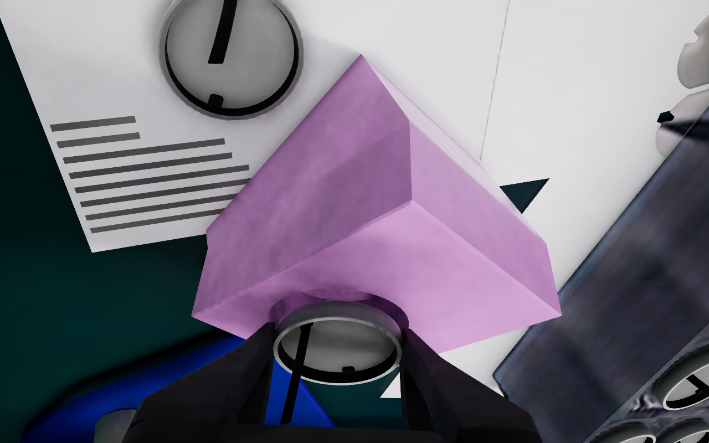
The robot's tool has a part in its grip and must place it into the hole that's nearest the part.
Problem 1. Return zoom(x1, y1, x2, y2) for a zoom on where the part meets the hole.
zoom(230, 203, 470, 443)
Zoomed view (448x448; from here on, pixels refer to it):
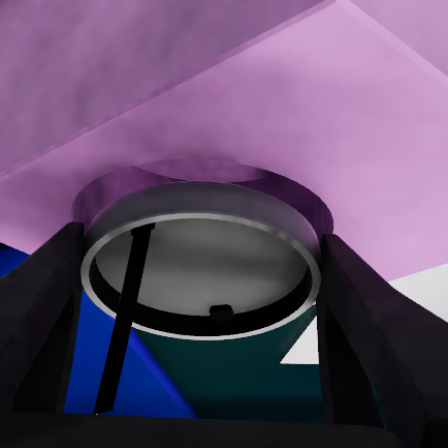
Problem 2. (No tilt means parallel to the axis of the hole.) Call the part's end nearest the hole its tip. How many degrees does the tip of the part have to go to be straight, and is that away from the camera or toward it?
7°, toward the camera
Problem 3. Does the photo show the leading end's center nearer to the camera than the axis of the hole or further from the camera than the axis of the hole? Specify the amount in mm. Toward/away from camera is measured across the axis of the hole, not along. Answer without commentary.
0.3 mm further
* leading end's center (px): (202, 242)
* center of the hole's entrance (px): (202, 225)
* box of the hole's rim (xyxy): [71, 159, 333, 279]
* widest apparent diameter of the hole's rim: 263 px
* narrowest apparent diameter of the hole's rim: 119 px
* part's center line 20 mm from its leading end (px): (198, 333)
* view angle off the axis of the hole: 64 degrees
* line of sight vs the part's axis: 57 degrees
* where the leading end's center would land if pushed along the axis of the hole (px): (203, 226)
